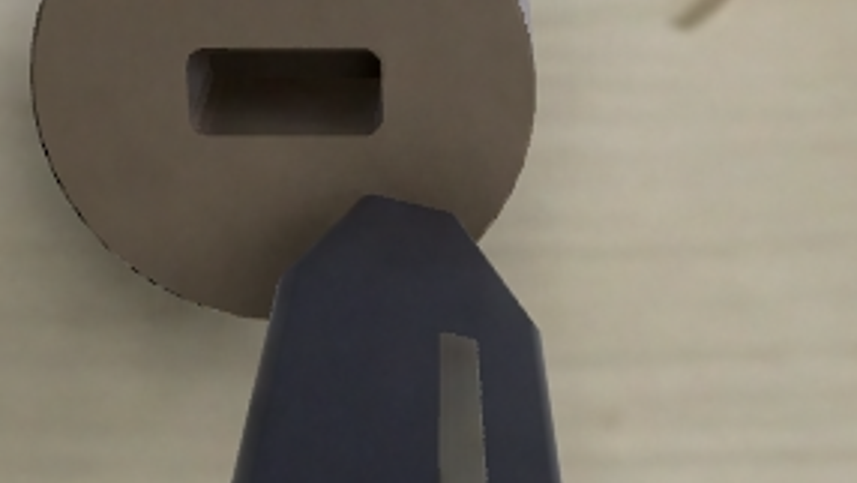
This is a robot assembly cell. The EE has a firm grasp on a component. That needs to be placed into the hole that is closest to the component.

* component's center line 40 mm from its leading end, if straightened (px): [393, 426]
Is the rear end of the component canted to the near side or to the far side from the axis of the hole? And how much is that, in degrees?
far side, 1°
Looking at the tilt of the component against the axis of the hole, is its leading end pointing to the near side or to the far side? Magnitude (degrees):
near side, 1°
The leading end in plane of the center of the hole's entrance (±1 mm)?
no
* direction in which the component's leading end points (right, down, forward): [-0.09, -0.40, 0.91]
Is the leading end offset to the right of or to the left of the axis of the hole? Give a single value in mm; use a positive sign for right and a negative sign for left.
11
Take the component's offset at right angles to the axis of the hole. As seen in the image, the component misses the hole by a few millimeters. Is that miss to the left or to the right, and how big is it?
To the right, 11 mm
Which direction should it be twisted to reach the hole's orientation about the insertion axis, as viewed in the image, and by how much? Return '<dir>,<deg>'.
counterclockwise,15
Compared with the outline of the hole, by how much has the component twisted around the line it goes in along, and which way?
Clockwise, 15°.
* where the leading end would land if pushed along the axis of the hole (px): [409, 198]
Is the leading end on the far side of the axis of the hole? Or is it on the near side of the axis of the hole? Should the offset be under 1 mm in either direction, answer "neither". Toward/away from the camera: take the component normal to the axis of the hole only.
far side
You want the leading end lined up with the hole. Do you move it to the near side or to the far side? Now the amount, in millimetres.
near side, 7 mm
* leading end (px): [407, 217]
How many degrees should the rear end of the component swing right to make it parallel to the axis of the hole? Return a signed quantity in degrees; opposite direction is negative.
0
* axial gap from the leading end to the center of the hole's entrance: 5 mm
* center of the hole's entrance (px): [285, 92]
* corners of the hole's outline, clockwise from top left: [184, 48], [381, 48], [383, 136], [189, 136]
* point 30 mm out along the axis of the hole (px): [254, 219]
